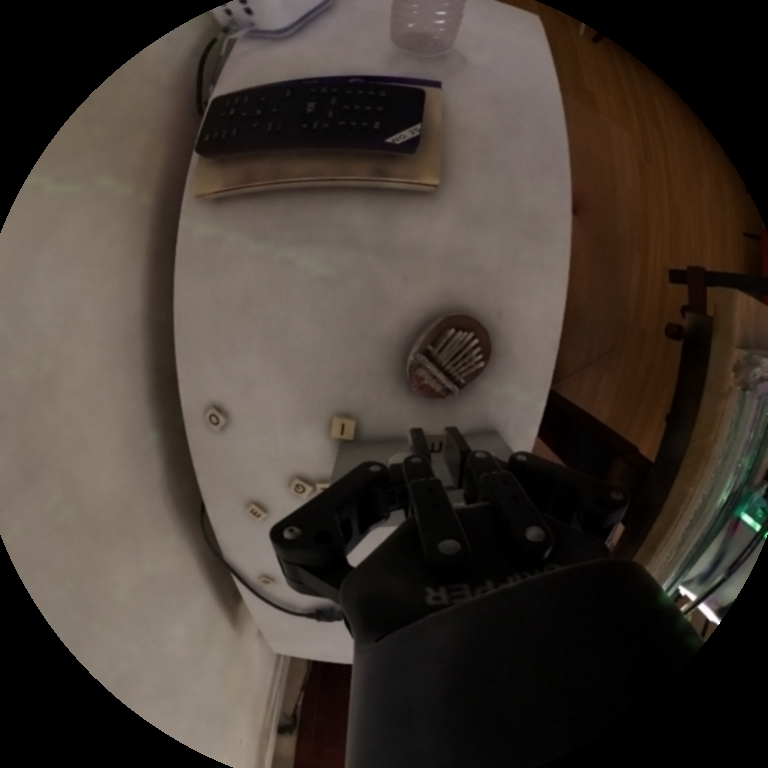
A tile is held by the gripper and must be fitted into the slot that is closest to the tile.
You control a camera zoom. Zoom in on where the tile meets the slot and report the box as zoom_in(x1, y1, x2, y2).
zoom_in(360, 410, 480, 530)
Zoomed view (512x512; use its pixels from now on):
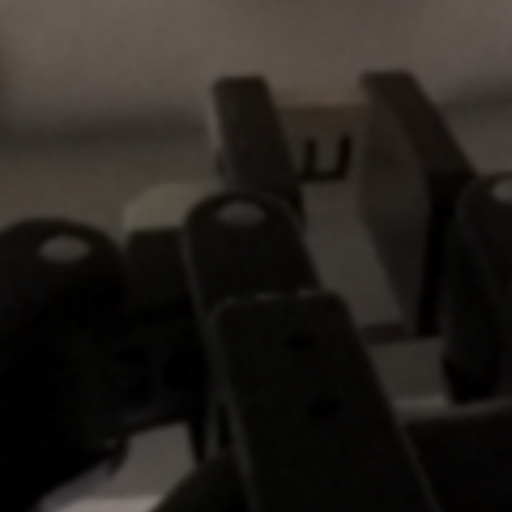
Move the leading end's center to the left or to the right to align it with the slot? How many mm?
11 mm right
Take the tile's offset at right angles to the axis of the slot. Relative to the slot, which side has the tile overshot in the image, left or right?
Left
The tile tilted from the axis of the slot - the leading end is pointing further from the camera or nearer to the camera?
further
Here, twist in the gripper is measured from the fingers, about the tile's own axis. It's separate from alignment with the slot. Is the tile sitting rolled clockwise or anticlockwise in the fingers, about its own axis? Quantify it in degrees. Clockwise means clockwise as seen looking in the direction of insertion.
0°
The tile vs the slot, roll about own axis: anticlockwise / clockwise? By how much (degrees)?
0°
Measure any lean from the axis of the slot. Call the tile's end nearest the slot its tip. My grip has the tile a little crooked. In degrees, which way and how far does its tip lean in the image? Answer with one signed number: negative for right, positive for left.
4°
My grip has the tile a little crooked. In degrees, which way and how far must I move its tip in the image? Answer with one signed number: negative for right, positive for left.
-4°
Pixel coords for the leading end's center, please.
(302, 203)
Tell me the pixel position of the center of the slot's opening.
(373, 334)
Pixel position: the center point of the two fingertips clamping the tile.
(306, 140)
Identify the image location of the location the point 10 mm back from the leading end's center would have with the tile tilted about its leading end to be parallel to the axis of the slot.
(302, 144)
